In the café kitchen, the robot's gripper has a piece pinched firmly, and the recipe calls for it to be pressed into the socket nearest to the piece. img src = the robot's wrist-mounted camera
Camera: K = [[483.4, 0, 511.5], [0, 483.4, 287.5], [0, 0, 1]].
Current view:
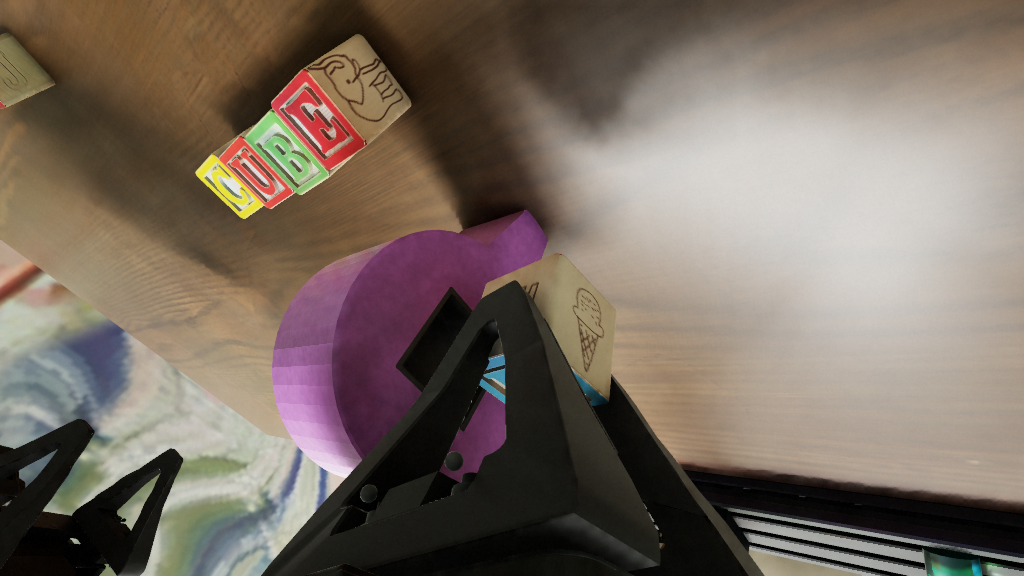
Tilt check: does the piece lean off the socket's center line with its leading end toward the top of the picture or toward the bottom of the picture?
Down
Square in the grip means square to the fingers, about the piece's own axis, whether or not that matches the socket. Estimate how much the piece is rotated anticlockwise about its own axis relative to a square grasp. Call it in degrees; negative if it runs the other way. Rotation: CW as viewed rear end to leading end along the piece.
0
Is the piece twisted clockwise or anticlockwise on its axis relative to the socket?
Anticlockwise
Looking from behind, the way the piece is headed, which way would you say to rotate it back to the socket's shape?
Clockwise.
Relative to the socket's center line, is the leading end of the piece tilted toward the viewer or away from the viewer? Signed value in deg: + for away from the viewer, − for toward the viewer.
-3
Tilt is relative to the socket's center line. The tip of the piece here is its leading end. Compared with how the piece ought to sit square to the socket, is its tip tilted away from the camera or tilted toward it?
Toward it
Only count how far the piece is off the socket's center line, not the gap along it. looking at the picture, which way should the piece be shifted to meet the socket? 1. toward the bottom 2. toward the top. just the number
1
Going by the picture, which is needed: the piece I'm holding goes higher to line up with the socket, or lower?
lower
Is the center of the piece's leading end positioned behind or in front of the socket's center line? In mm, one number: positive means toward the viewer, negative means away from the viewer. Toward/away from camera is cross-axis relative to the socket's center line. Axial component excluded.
1
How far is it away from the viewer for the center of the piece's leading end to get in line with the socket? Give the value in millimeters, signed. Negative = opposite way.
1
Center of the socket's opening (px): (457, 358)
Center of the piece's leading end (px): (503, 350)
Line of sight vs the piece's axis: 50°
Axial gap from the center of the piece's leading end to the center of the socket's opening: 23 mm
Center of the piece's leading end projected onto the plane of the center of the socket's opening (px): (453, 354)
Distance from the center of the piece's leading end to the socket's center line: 2 mm
